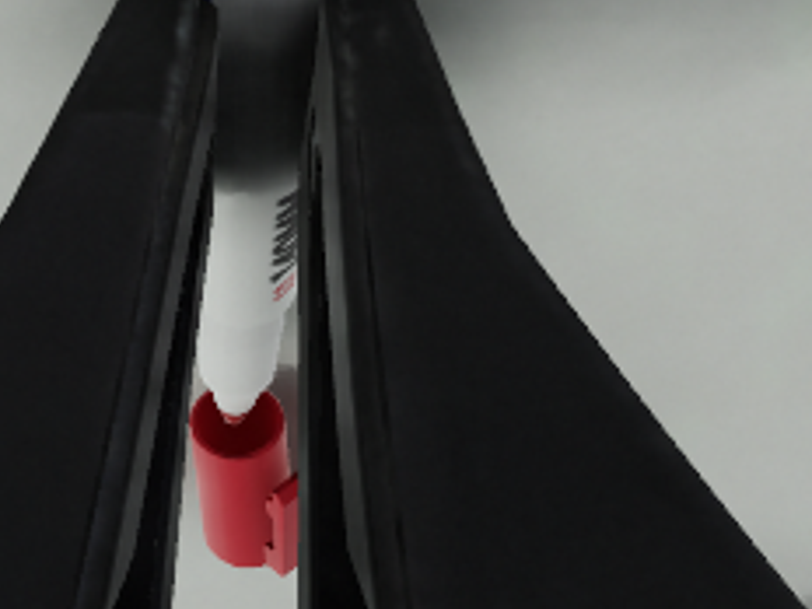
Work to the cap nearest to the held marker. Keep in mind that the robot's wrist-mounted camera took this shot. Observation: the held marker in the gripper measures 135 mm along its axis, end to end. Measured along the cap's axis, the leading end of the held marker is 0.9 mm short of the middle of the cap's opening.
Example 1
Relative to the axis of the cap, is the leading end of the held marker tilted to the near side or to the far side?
Far side
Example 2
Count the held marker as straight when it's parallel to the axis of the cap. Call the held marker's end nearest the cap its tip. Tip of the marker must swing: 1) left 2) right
2
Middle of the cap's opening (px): [236, 420]
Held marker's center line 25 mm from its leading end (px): [239, 328]
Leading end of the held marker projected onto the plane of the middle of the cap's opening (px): [234, 422]
